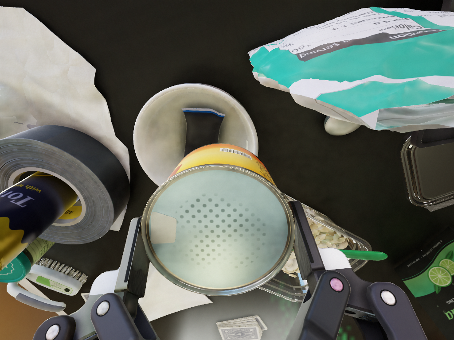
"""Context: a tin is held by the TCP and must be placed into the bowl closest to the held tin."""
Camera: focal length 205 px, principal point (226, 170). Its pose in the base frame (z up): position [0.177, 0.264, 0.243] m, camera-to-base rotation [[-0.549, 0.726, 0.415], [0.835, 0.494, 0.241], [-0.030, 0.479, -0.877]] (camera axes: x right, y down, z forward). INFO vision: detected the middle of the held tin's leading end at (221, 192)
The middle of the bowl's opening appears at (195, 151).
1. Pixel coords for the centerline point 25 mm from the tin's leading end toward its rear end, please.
(220, 207)
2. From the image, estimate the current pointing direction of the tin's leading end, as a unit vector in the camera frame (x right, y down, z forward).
[0.00, -0.32, 0.95]
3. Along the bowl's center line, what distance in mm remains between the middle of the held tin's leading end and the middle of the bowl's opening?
35.2 mm
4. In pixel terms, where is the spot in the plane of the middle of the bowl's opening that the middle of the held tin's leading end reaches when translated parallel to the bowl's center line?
(223, 172)
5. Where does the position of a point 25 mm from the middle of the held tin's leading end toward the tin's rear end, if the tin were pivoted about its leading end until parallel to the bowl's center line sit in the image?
(219, 212)
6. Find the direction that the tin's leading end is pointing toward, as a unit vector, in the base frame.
[0.16, 0.07, -0.98]
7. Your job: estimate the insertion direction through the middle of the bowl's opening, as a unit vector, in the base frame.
[0.00, 0.00, -1.00]
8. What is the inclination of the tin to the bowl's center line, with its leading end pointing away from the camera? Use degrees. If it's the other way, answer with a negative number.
9.9
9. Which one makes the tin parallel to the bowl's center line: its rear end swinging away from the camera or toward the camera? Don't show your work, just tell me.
Away
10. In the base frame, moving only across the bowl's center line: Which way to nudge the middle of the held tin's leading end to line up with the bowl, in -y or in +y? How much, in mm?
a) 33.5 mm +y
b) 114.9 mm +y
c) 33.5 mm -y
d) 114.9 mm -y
c
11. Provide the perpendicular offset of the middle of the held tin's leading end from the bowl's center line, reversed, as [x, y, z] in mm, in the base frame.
[-4.5, -33.5, 0.0]
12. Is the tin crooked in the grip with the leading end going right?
Yes
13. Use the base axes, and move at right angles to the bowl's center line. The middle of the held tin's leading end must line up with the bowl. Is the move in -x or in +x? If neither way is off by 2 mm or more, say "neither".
-x
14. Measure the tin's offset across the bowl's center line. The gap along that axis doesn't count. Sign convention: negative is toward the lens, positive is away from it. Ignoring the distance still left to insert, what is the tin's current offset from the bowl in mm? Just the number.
15.3
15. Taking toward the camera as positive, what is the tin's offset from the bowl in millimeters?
-15.3 mm
